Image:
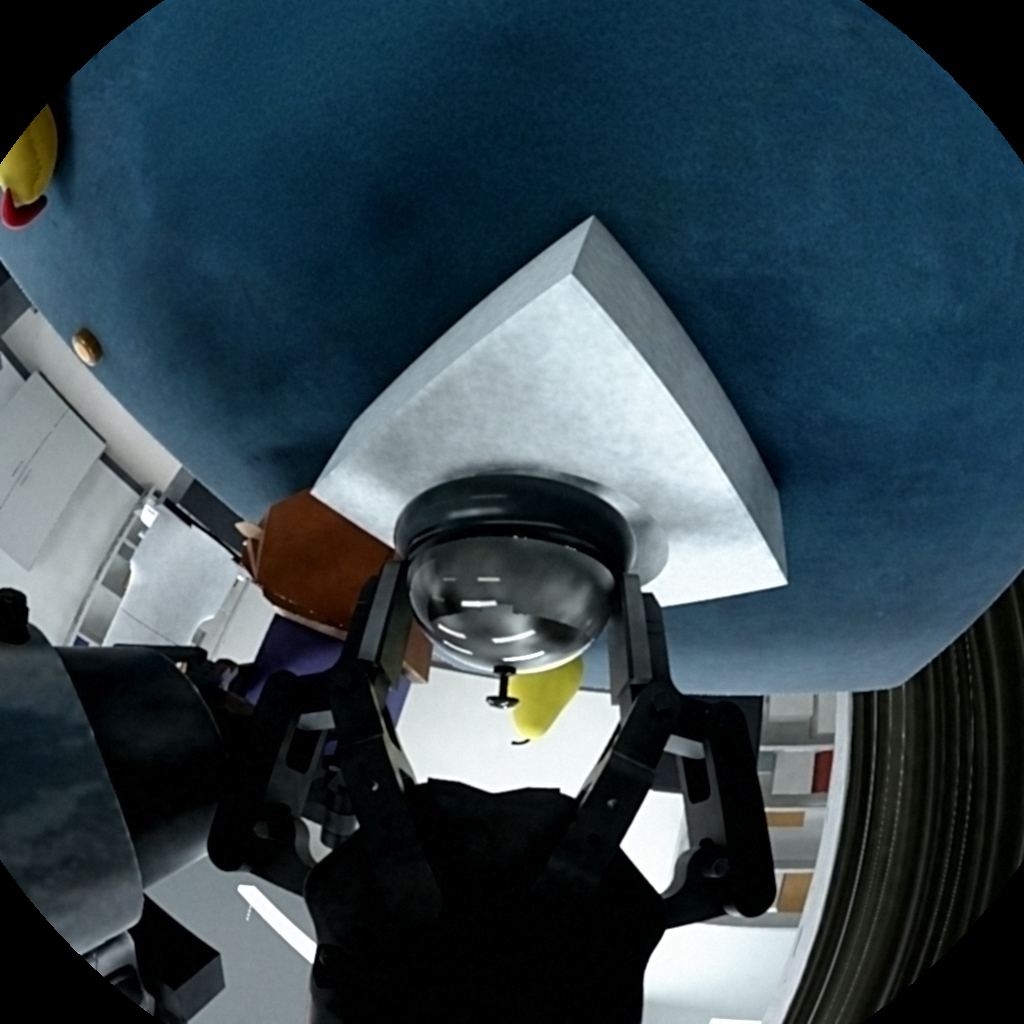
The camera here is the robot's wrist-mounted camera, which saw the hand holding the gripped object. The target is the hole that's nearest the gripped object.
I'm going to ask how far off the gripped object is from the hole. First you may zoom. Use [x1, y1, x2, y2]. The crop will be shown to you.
[160, 310, 740, 890]
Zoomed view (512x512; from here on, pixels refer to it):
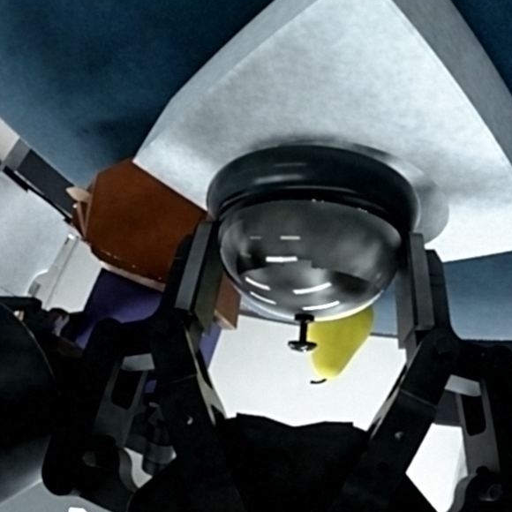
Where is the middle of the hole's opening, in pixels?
(345, 208)
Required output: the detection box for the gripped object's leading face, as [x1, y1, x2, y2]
[207, 143, 419, 253]
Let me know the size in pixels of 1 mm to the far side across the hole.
1.2
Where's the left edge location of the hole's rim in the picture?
(247, 181)
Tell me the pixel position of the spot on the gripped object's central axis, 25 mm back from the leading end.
(307, 272)
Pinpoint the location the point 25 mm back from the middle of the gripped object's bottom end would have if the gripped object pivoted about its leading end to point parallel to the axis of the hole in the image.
(294, 271)
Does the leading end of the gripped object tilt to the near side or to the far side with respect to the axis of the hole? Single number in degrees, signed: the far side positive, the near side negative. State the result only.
+2
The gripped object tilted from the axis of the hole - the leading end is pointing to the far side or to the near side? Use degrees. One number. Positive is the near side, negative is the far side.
-2
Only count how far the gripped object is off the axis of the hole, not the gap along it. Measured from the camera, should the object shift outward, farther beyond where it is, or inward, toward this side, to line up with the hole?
Outward
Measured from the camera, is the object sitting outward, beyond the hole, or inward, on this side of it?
Inward
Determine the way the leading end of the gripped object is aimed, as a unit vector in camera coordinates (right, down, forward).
[0.07, -0.82, 0.57]
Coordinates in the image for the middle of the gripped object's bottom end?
(312, 211)
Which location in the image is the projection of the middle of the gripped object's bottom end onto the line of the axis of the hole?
(341, 225)
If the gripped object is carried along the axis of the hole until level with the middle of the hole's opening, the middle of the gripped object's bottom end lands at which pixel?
(317, 194)
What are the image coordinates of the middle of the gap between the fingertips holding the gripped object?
(310, 242)
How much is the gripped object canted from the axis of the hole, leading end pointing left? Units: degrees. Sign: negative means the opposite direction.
+11
